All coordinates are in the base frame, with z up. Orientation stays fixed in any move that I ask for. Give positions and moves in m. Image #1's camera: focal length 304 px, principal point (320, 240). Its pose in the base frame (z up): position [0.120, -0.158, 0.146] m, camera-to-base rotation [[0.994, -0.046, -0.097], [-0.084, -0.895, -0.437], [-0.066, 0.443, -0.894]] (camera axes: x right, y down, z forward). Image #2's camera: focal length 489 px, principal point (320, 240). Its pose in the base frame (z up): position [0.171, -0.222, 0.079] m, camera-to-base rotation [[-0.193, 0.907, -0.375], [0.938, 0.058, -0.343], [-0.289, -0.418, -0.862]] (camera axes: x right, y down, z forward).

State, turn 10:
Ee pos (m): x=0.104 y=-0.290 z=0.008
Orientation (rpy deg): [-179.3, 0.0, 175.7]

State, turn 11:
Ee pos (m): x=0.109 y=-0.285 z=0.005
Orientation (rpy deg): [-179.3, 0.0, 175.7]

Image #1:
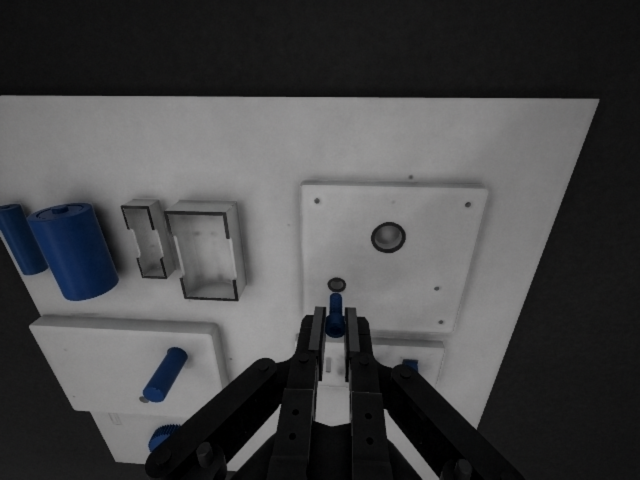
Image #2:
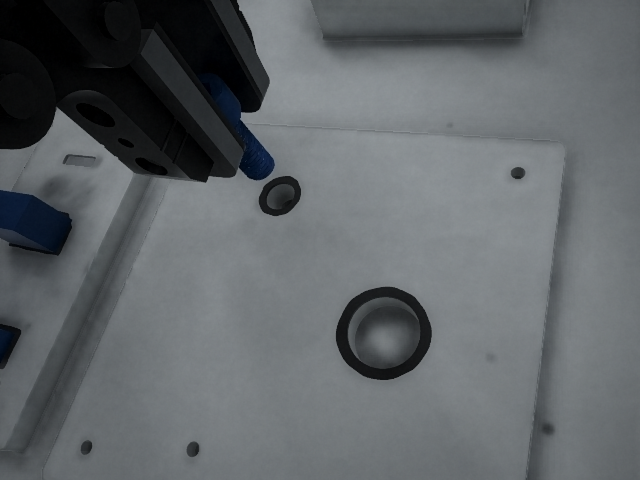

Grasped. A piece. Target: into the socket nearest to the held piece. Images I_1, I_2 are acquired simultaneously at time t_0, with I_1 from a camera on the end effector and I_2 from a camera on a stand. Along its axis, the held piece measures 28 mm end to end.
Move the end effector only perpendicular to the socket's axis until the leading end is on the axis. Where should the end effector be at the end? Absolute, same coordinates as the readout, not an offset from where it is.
x=0.109 y=-0.285 z=0.005
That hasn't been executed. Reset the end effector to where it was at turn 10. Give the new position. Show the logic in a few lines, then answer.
Now at x=0.109 y=-0.285 z=0.005
Move by x=-0.005 y=-0.005 z=0.003
x: 0.109 - 0.005 = 0.104
y: -0.285 - 0.005 = -0.290
z: 0.005 + 0.003 = 0.008
Answer: x=0.104 y=-0.290 z=0.008
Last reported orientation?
[-179.3, 0.0, 175.7]
